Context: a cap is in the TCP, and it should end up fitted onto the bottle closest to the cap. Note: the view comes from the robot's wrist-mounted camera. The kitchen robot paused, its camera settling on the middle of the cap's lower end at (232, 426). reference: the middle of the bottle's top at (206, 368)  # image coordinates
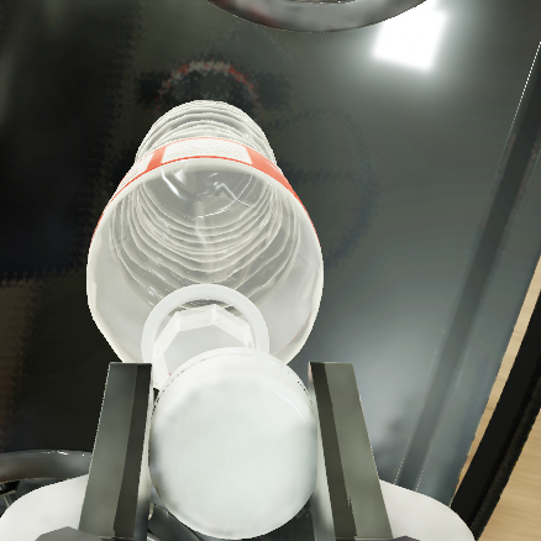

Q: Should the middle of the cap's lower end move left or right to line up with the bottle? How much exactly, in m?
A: left, 0.0050 m
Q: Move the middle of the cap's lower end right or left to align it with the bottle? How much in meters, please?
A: left, 0.0050 m
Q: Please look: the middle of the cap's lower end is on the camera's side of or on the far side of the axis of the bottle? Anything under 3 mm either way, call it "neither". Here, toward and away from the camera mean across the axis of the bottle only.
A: camera's side
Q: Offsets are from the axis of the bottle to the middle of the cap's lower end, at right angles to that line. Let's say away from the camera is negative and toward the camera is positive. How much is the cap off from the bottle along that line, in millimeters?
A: +6.0 mm
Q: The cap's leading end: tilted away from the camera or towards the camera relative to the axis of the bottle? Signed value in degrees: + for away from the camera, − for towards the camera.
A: 8
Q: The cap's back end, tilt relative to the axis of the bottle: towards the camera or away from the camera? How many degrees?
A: towards, 8°
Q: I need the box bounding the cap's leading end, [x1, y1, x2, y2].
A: [150, 345, 315, 505]
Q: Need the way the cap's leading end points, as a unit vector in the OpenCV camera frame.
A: [0.04, -0.05, 1.00]
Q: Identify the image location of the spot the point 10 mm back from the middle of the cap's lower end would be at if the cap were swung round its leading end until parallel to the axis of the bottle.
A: (234, 461)
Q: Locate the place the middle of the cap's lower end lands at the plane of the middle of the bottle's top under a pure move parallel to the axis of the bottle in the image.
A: (229, 342)
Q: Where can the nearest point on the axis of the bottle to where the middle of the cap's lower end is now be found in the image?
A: (203, 458)
